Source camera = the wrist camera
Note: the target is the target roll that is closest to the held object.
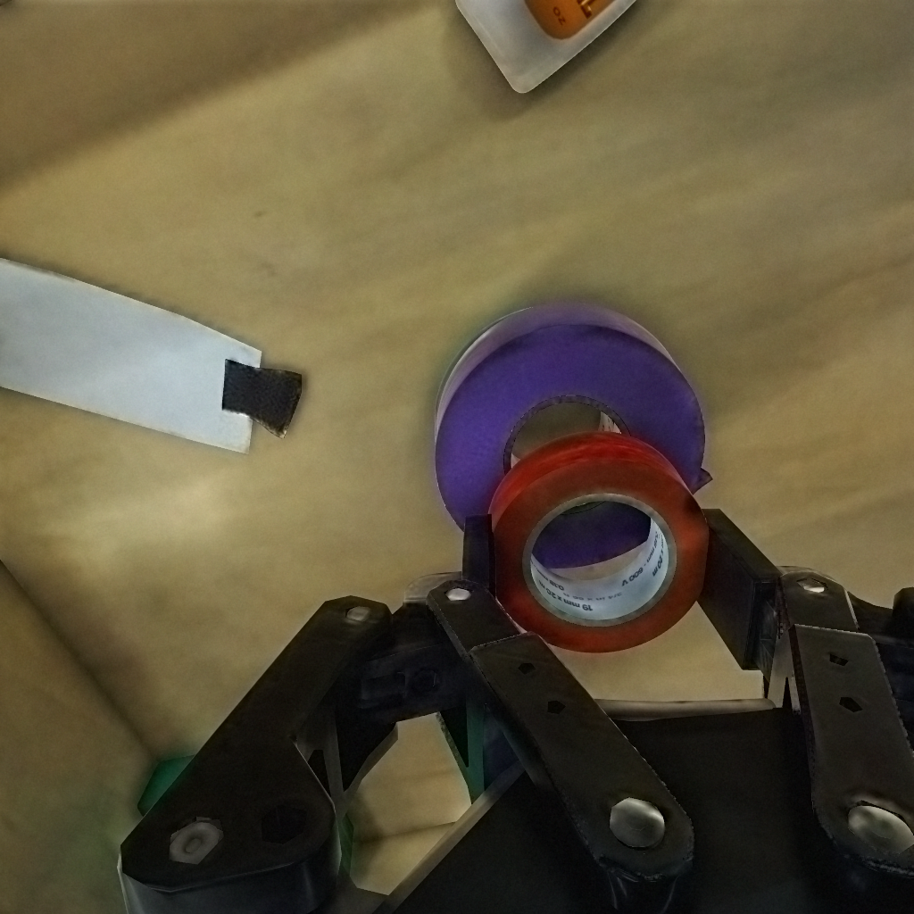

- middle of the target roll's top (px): x=567, y=458
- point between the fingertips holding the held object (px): x=586, y=539
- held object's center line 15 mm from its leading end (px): x=597, y=552
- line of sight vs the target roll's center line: 27°
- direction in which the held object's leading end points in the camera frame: [0.03, -0.33, 0.94]
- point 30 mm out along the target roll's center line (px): x=585, y=516
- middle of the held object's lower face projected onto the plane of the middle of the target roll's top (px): x=582, y=508

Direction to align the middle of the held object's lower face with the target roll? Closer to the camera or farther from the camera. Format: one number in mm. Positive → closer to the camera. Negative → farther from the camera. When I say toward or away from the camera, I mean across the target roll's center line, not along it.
15.9

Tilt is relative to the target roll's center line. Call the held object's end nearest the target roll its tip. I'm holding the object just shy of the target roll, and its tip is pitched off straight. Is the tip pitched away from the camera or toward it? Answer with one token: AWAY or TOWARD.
AWAY

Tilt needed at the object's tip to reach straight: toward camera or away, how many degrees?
Toward, 6°

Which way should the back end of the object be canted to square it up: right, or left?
It should be canted left.

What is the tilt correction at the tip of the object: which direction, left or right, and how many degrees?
Right, 2°
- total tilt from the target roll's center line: 6°
